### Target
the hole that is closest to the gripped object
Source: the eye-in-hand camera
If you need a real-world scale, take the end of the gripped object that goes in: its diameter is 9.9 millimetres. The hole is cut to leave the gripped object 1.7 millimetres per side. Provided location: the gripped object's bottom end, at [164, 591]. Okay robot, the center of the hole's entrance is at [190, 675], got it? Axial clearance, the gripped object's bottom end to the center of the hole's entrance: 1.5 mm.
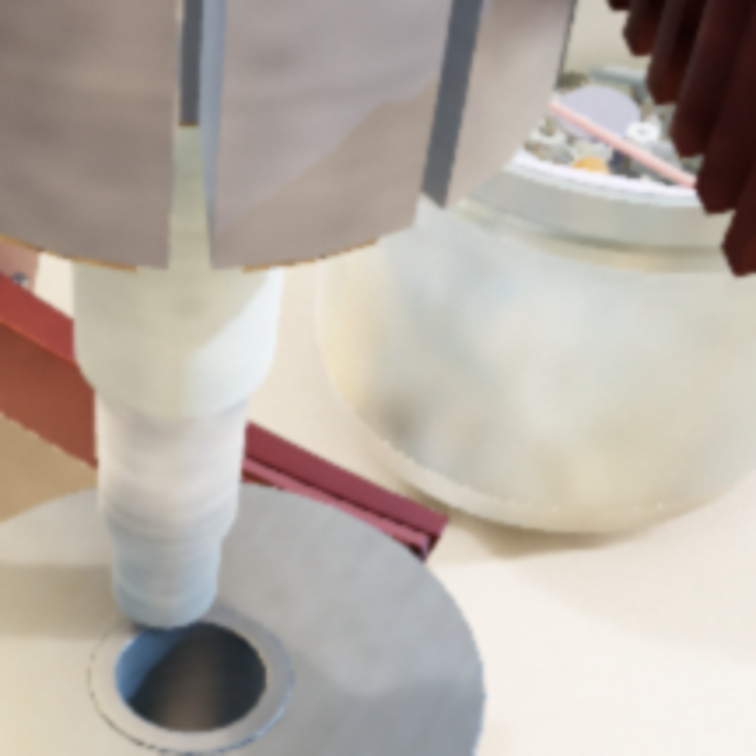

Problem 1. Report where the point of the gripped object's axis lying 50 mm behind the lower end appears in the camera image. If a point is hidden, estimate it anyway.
[175, 305]
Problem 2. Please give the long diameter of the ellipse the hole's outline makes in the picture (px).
149 px
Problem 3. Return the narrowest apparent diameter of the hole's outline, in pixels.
110 px
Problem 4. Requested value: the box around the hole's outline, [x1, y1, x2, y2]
[116, 621, 265, 731]
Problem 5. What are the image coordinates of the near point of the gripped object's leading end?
[160, 631]
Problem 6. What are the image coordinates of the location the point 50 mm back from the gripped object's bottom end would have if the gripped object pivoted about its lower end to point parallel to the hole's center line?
[182, 267]
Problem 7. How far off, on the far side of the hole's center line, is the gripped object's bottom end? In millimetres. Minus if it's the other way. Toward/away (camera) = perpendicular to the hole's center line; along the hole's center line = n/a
9.7
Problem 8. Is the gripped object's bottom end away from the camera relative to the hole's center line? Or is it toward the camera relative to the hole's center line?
Away
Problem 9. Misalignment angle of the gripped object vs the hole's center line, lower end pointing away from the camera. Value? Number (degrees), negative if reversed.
5
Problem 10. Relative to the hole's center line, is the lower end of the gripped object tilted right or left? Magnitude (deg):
0 degrees
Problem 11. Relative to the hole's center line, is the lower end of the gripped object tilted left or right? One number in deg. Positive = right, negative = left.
0
